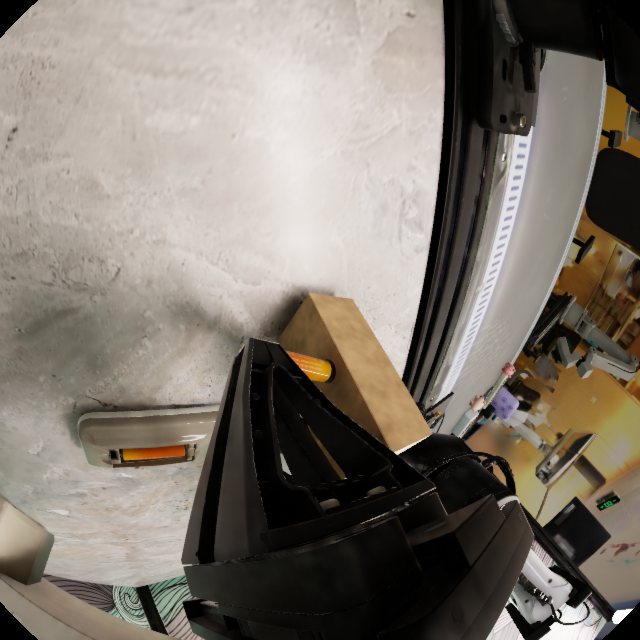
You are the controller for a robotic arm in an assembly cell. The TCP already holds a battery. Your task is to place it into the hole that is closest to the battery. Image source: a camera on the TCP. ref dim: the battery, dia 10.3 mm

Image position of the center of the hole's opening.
(327,371)
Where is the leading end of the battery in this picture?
(324,371)
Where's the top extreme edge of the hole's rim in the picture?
(326,359)
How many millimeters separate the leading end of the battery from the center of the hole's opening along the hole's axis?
3.1 mm
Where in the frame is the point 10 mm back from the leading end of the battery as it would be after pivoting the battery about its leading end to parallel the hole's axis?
(308,372)
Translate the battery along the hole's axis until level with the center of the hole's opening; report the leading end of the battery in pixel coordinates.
(329,371)
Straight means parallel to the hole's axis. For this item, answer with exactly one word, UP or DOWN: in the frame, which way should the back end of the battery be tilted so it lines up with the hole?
DOWN
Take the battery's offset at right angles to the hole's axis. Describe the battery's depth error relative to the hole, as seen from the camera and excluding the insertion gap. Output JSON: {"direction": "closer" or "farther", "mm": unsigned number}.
{"direction": "closer", "mm": 1.6}
